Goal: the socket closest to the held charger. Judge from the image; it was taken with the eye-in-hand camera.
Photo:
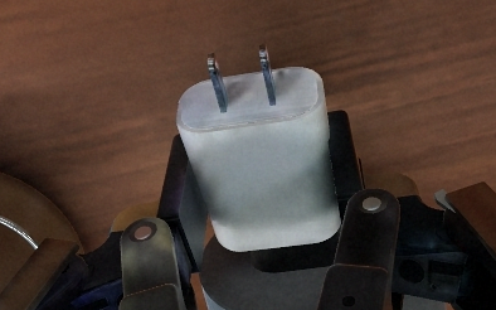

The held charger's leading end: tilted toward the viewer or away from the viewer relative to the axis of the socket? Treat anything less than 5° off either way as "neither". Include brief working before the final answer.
If it were straight, the held charger would be seen about 60° from end-on
It's seen about 43° from end-on
Its back end leans 60 - 43 = 17° toward the viewer, so its leading end points away from the viewer
Answer: Away
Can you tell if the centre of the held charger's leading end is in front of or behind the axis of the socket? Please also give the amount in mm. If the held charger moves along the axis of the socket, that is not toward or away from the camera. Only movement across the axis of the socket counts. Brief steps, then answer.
Leading end at (278, 219), socket at (315, 243)
Gap along the axis ≈ 11.6 mm
Pushed straight in, it lands at (284, 250)
Its miss has a component of 1.2 px toward the viewer
Scale that way ≈ 1.72 px/mm
Offset = 1.2 / 1.72 = 0.7 mm
Answer: 0.7 mm in front
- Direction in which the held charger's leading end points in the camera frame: [0.18, 0.72, 0.67]
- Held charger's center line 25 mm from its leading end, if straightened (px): (263, 146)
